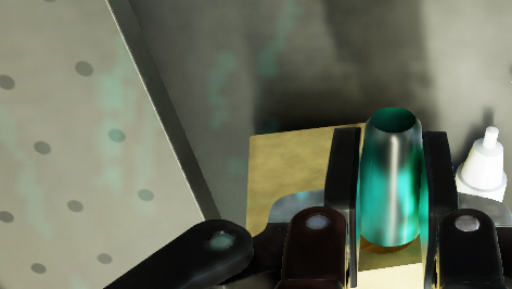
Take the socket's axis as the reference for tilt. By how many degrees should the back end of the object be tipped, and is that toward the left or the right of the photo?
2°, toward the left.
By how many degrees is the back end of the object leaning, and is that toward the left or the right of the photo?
2°, toward the right.
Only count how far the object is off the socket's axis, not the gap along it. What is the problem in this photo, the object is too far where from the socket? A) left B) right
B
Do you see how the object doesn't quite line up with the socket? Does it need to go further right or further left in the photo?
It needs to go further left.
